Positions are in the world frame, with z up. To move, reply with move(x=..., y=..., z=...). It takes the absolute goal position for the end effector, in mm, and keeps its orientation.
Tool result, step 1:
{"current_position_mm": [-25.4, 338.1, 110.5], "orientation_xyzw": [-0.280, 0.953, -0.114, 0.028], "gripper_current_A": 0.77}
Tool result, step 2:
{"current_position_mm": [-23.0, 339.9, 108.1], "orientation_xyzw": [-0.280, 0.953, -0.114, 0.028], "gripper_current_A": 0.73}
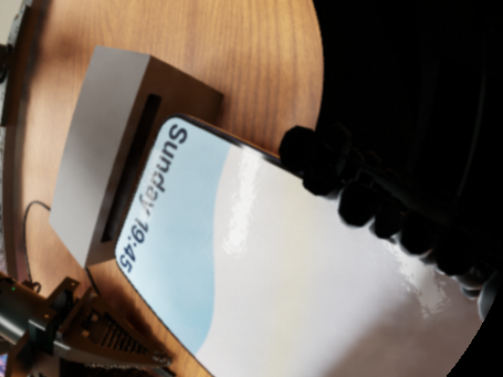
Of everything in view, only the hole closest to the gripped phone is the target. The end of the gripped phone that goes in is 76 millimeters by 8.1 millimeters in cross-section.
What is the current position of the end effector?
[-23.0, 339.9, 108.1]
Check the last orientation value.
[-0.280, 0.953, -0.114, 0.028]
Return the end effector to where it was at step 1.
move(x=-25.4, y=338.1, z=110.5)
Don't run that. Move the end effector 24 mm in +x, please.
move(x=1.0, y=339.9, z=108.1)
